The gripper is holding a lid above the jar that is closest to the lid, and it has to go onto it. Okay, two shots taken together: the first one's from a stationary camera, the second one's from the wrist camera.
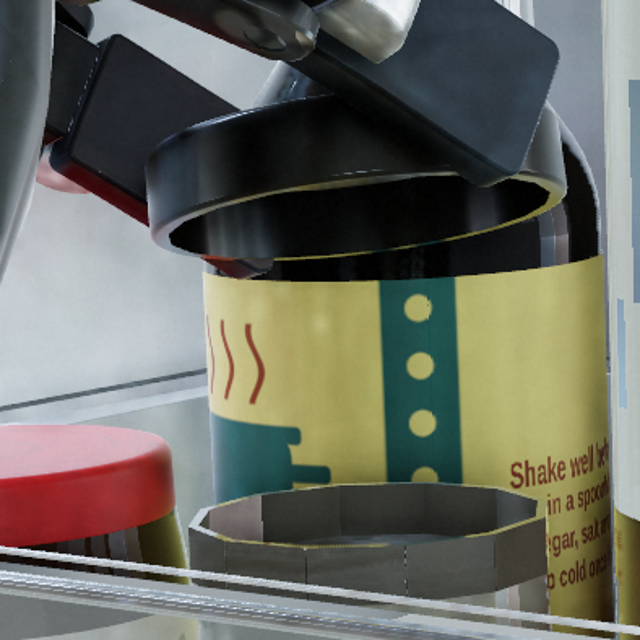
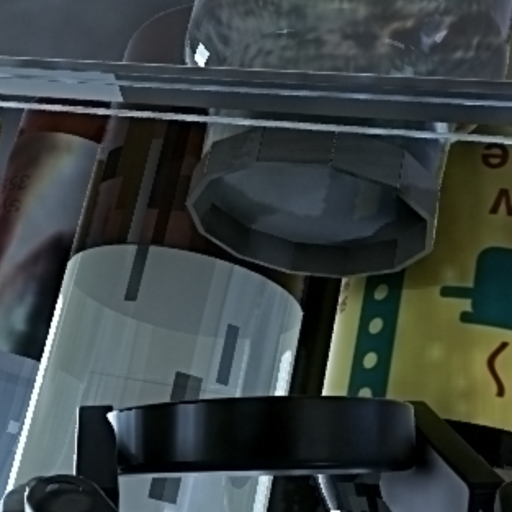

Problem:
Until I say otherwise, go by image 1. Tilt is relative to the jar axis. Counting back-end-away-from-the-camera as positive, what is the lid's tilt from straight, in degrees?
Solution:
16 degrees

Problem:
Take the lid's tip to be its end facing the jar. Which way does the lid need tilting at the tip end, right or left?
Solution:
Left

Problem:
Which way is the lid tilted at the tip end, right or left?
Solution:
Right

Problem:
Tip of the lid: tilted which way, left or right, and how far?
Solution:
4° to the right

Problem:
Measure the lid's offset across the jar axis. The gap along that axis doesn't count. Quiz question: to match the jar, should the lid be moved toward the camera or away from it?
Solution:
Away from it
